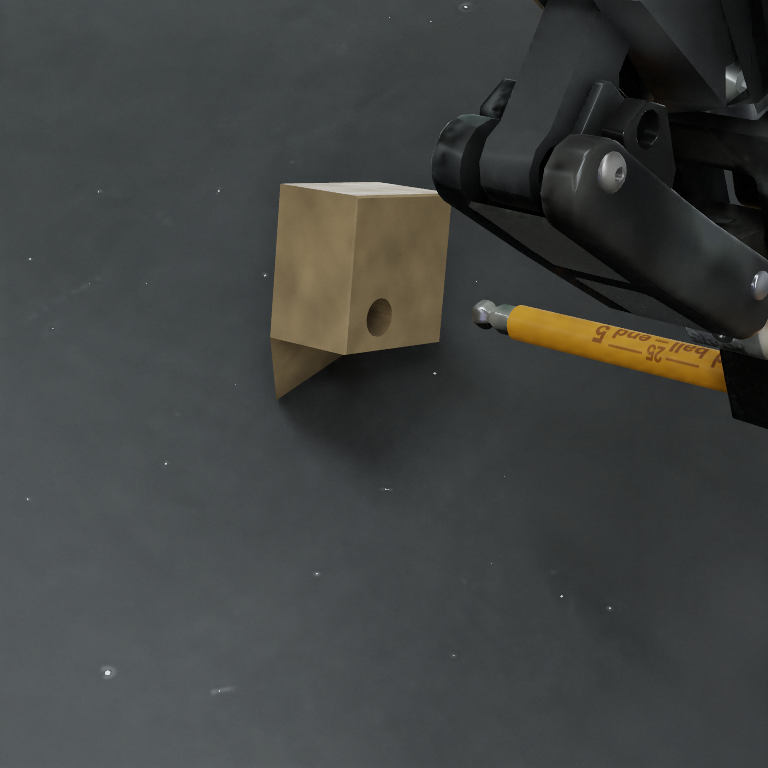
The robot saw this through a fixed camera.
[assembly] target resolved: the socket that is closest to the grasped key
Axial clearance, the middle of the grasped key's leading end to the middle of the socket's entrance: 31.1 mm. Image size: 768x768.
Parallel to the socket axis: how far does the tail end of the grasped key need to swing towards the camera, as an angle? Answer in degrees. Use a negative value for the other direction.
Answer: -5

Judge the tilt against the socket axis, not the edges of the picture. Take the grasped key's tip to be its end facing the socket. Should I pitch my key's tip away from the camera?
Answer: No.

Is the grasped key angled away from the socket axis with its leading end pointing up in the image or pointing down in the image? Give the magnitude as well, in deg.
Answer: 2° up

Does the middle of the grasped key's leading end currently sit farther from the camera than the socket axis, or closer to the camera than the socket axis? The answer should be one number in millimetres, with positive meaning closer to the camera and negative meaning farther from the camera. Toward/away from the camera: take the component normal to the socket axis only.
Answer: 4.6

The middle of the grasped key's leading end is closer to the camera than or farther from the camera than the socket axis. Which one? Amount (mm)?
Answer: 4.6 mm closer

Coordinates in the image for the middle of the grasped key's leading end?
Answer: (478, 312)

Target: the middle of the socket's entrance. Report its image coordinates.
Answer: (379, 317)

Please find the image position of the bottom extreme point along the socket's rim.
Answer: (375, 336)

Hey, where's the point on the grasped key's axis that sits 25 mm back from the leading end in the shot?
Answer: (566, 333)

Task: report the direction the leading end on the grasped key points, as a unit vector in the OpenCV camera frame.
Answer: [-0.71, -0.21, 0.68]

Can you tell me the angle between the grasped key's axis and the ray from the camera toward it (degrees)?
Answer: 50

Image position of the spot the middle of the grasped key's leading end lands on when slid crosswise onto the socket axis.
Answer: (484, 340)

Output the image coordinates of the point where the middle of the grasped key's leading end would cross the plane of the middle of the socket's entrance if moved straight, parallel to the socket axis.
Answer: (372, 291)

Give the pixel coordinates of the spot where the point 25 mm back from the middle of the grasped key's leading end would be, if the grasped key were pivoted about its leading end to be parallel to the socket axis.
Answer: (572, 332)
